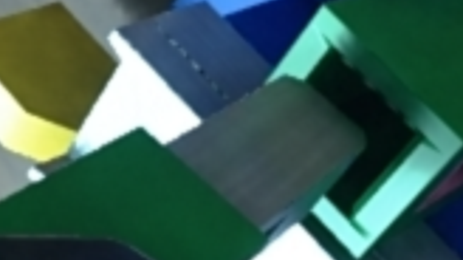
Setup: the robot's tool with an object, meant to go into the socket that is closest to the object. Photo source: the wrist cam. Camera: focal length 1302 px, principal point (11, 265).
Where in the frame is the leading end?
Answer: (310, 135)

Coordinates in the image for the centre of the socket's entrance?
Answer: (340, 135)

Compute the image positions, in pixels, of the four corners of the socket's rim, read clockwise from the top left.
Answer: (332, 49), (421, 136), (349, 217), (267, 133)

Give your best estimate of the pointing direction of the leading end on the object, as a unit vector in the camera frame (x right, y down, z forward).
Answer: [0.54, -0.33, 0.77]

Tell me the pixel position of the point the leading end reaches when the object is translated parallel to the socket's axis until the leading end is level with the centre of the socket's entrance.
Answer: (318, 132)

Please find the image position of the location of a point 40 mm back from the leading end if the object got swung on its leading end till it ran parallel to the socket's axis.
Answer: (122, 225)

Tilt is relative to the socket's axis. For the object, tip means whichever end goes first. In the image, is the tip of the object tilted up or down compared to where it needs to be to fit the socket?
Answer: up

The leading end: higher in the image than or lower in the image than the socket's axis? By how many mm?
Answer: higher, 1.7 mm

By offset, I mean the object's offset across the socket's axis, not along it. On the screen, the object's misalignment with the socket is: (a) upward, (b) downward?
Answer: (a) upward

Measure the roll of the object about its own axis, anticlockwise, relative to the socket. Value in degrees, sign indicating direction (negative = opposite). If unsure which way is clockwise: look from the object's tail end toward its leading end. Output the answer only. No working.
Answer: 1

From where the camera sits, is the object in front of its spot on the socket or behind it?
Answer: behind

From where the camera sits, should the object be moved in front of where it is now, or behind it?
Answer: in front

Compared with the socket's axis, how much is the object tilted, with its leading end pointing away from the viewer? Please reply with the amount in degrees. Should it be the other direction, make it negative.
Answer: 10

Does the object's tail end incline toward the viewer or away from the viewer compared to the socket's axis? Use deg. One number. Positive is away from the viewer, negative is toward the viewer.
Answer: -10
